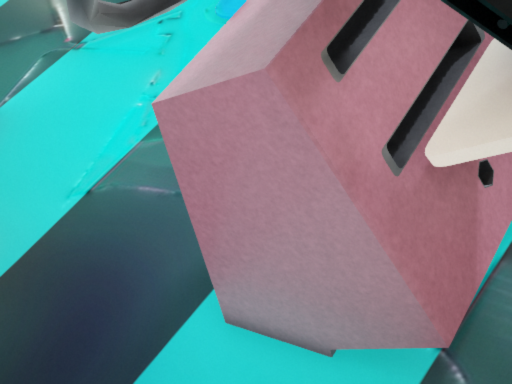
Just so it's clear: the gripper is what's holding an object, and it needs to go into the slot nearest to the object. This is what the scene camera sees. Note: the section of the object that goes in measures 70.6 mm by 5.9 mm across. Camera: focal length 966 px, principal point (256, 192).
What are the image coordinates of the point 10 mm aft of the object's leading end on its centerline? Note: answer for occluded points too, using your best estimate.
(487, 90)
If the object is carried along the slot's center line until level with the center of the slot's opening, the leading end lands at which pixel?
(441, 103)
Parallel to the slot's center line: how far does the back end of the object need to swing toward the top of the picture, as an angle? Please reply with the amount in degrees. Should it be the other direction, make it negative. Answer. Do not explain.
-2.8
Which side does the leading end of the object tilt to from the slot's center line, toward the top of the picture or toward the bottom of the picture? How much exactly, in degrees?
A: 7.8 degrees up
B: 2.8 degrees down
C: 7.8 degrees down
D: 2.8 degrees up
B
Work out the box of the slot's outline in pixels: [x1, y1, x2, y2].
[385, 17, 482, 171]
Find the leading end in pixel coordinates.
(462, 98)
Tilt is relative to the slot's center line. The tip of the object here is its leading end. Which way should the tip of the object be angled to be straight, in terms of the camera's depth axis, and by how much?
Toward the camera, 3.1°
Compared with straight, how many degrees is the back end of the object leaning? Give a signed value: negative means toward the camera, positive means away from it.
-3.1°
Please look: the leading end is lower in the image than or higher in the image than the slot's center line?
lower
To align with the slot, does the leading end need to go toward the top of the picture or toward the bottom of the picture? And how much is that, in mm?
up, 4.8 mm
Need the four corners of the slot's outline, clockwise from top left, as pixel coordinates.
(469, 17), (482, 40), (400, 171), (385, 146)
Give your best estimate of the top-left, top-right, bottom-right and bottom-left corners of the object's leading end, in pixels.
(492, 36), (500, 49), (429, 167), (419, 153)
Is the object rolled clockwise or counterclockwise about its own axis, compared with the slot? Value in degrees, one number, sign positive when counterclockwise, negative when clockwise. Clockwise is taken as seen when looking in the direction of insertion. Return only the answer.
0.8
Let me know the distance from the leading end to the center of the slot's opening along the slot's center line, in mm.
8.5 mm
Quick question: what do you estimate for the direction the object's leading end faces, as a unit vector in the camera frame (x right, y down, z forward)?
[-0.64, 0.16, 0.75]
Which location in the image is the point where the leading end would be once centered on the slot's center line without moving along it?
(458, 84)
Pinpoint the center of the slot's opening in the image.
(437, 89)
